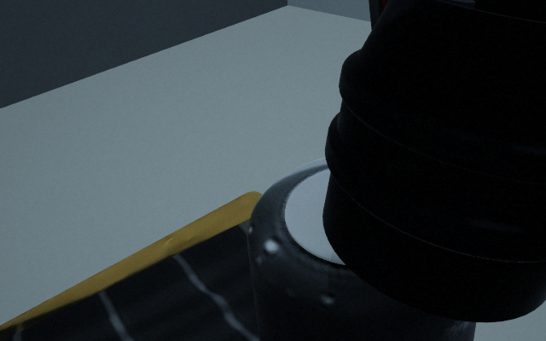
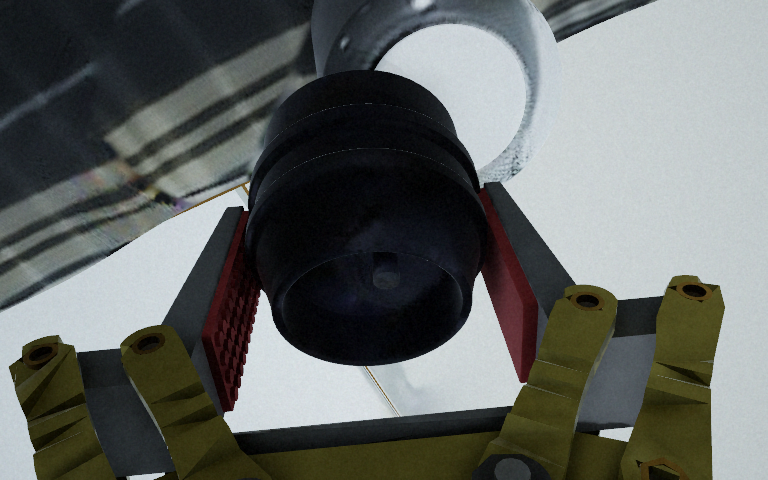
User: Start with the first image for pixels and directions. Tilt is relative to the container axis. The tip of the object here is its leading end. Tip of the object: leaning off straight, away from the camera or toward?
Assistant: Toward
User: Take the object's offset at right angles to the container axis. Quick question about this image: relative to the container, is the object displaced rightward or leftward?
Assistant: It's displaced rightward.
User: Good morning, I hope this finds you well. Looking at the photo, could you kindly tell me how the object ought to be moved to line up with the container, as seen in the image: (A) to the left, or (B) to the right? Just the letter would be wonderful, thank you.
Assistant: A
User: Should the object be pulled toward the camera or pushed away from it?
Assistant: pushed
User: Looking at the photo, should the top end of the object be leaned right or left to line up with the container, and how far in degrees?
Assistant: Left, 11.5°
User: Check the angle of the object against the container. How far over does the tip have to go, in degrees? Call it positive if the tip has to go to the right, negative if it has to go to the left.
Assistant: +11.5°
